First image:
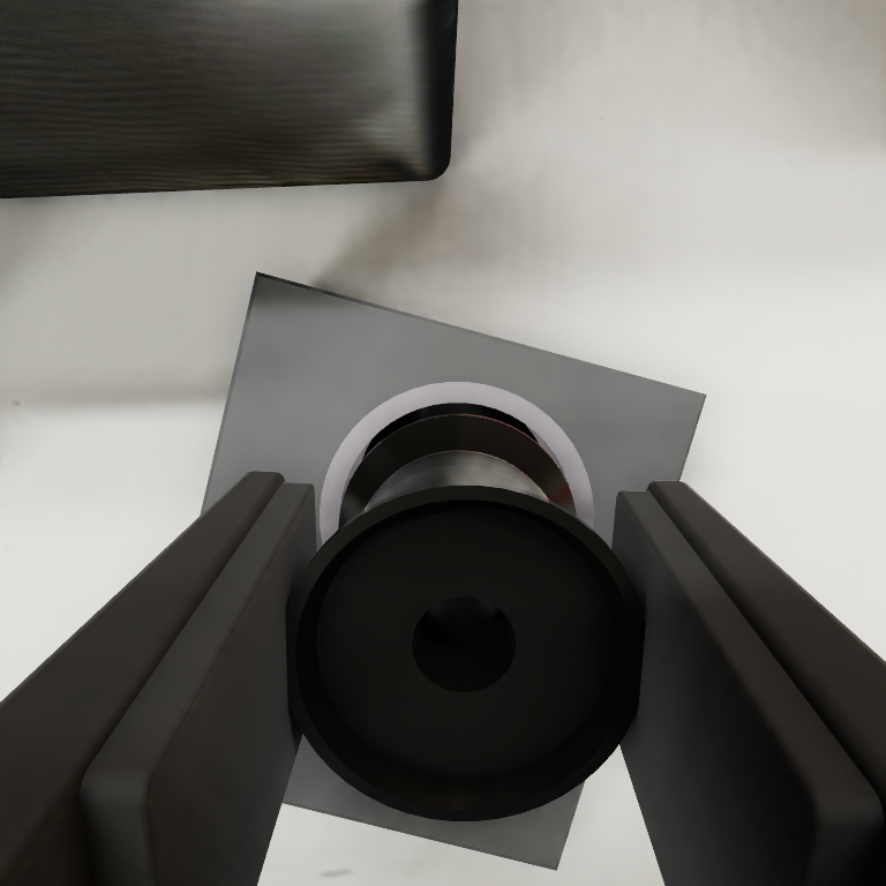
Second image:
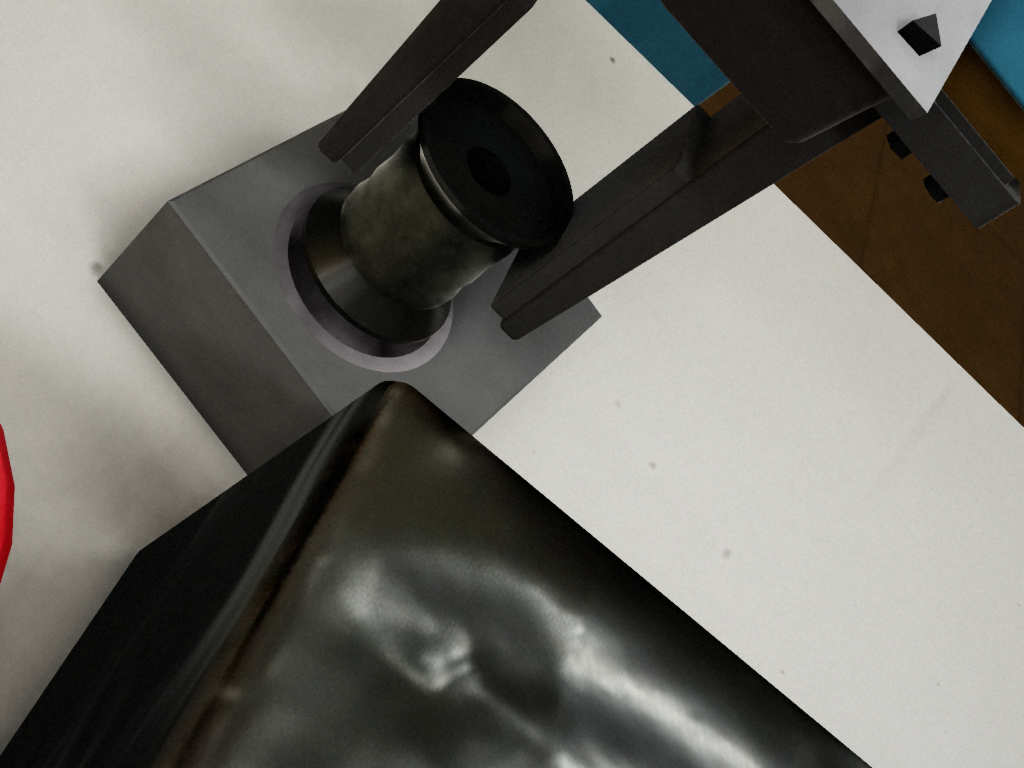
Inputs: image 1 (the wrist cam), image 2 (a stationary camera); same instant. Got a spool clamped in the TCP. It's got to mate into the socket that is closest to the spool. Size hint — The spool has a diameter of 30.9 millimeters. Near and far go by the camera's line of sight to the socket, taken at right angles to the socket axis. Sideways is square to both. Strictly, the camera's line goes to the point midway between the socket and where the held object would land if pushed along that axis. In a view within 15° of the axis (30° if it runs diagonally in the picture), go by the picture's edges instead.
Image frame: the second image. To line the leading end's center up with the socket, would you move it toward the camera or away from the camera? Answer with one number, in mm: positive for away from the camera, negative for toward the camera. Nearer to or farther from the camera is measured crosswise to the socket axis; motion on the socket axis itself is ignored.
-0.7

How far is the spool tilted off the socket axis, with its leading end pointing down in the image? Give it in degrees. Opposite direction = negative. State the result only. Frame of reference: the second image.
+1

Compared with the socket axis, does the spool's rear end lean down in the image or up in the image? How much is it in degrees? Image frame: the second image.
1° up

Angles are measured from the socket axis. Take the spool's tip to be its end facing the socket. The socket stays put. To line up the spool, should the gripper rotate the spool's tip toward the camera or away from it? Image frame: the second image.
Rotate the tip 5° away from the camera.

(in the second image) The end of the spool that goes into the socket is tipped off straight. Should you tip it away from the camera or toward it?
away
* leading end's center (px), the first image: [457, 530]
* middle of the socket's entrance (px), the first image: [456, 519]
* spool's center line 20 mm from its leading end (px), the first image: [461, 593]
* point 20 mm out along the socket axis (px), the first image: [461, 562]
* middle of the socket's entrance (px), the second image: [367, 275]
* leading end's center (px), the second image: [377, 265]
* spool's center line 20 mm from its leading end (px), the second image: [447, 206]
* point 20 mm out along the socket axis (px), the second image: [431, 222]
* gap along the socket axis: 2.9 mm
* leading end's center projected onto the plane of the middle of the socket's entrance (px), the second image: [369, 272]
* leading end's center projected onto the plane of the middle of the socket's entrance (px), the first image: [457, 524]
